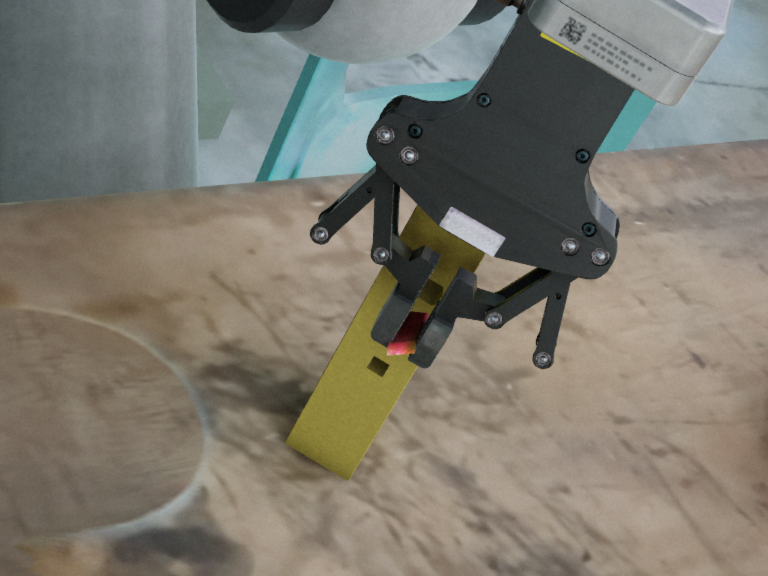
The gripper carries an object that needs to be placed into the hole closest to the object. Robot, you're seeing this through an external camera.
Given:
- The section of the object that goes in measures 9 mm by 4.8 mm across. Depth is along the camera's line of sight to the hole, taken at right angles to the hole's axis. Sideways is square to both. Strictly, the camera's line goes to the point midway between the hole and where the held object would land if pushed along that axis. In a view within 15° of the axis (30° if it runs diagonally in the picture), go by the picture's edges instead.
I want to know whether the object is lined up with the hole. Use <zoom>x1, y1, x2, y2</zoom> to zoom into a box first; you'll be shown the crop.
<zoom>370, 230, 530, 390</zoom>
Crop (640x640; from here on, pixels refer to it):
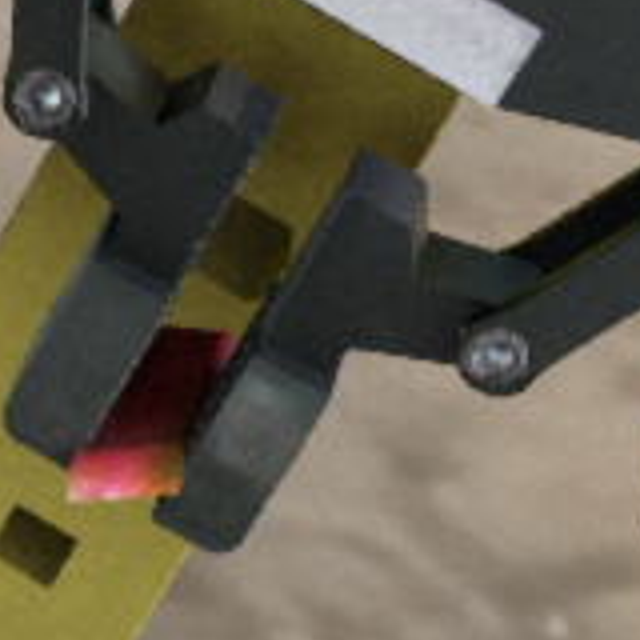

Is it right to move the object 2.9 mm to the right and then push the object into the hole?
No. That move goes the wrong way. Tilt the object's tail end 4 degrees to the left and 8 degrees further from the camera, pivoting on its leading end. Twist it 25 degrees clockwise, as seen from its tail end. Shift the object 2.9 mm to the left. Then guide it straight in.

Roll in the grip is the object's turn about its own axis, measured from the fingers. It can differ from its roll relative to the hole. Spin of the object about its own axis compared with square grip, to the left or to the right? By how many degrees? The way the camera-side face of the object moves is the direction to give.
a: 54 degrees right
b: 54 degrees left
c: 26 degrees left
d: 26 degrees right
c

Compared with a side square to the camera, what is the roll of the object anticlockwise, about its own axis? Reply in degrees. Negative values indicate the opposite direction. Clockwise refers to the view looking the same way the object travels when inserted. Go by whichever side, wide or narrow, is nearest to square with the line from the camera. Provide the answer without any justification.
+19
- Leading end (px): (186, 341)
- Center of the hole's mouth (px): (215, 232)
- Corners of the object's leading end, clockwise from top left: (138, 313), (235, 324), (234, 368), (137, 357)
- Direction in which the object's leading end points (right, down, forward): [0.21, -0.46, 0.86]
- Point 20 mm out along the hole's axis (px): (141, 350)
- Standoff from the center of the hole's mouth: 15.9 mm
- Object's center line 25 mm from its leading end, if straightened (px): (90, 495)
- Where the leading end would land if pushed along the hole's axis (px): (244, 248)
